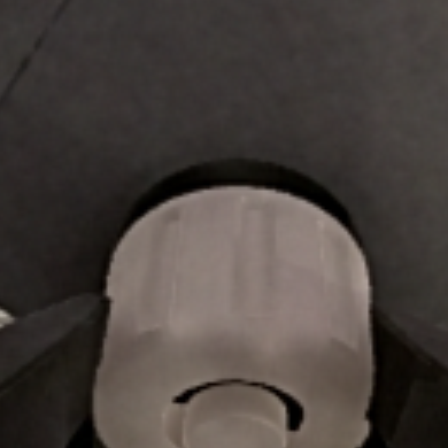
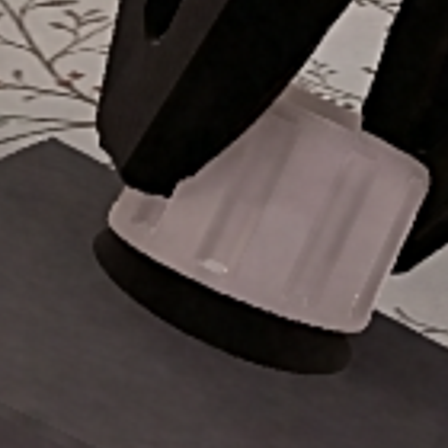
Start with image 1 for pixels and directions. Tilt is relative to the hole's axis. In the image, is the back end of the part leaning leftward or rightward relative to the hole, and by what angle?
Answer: Leftward, 2°
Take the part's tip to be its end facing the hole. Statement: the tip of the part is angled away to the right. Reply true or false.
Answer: true
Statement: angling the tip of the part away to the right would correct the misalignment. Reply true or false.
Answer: false
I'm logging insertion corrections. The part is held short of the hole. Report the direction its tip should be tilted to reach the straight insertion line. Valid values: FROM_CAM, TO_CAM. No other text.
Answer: FROM_CAM
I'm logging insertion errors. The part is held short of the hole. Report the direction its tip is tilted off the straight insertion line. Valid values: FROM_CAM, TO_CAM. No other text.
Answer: TO_CAM
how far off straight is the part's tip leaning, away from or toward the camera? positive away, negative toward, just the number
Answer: -9°
